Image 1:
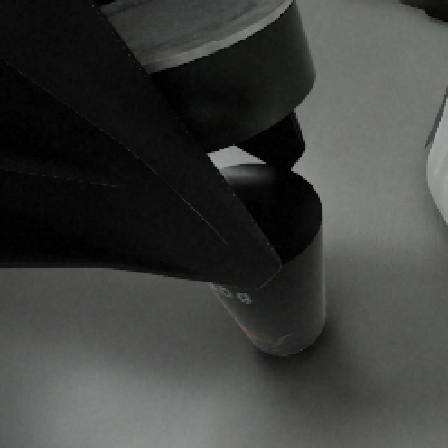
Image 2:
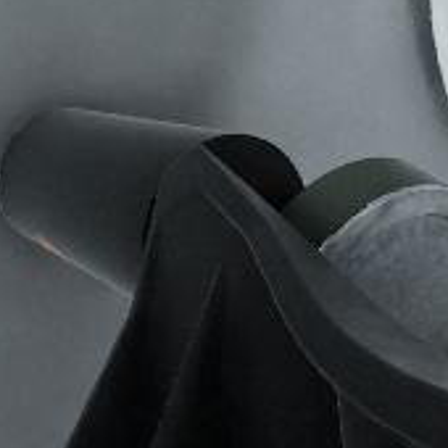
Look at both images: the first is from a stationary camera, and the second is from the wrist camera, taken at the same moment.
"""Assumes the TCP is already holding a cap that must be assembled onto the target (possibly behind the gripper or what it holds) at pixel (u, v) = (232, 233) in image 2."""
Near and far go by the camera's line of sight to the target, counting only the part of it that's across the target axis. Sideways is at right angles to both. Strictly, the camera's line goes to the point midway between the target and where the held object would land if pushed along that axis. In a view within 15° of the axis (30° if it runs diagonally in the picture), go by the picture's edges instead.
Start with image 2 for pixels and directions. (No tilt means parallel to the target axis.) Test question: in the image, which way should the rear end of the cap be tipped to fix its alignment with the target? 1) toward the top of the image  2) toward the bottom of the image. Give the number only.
1
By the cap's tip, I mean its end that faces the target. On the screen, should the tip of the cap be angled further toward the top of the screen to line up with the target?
No
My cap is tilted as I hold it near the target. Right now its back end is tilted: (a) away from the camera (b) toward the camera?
b
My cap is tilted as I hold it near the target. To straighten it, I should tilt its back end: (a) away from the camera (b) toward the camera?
a
